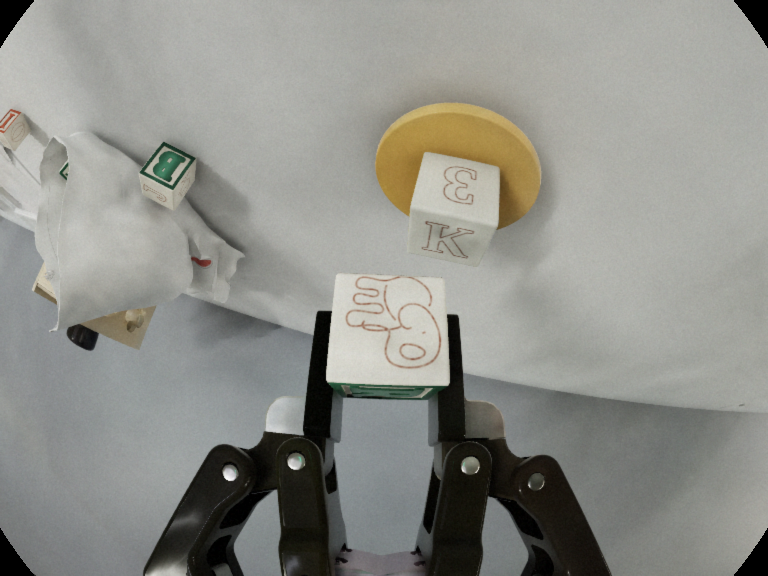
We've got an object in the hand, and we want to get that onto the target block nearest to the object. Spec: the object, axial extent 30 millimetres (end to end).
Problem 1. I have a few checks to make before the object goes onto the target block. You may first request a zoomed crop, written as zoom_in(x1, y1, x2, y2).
zoom_in(250, 80, 590, 420)
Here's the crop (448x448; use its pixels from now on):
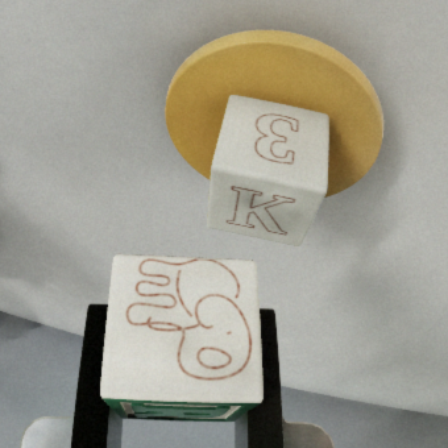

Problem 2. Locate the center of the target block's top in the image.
(260, 212)

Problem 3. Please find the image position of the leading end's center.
(182, 285)

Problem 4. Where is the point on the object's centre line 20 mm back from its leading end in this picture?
(180, 367)

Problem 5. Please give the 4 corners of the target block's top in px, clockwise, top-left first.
(209, 166), (328, 192), (300, 249), (205, 229)

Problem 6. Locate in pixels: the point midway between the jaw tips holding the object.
(180, 324)

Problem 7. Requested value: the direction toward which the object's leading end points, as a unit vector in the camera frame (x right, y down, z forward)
[0.03, -0.89, 0.46]

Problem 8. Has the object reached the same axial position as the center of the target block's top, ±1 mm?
No

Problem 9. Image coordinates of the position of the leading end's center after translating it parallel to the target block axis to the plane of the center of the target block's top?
(206, 191)

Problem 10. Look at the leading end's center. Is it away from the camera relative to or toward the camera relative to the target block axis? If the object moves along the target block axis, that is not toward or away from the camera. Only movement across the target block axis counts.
Toward

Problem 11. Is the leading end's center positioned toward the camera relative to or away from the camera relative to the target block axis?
Toward

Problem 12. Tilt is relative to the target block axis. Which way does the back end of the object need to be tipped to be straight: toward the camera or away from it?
The back end needs to be tipped away from the camera.

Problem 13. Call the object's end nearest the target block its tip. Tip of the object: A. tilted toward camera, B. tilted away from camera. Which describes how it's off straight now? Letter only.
B

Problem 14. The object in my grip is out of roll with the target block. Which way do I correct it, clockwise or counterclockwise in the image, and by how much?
Counterclockwise, by 3°.

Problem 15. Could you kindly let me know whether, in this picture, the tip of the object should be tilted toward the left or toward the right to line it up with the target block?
The tip should be tilted toward the right.

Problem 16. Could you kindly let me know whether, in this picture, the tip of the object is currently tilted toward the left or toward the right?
The tip is tilted toward the left.
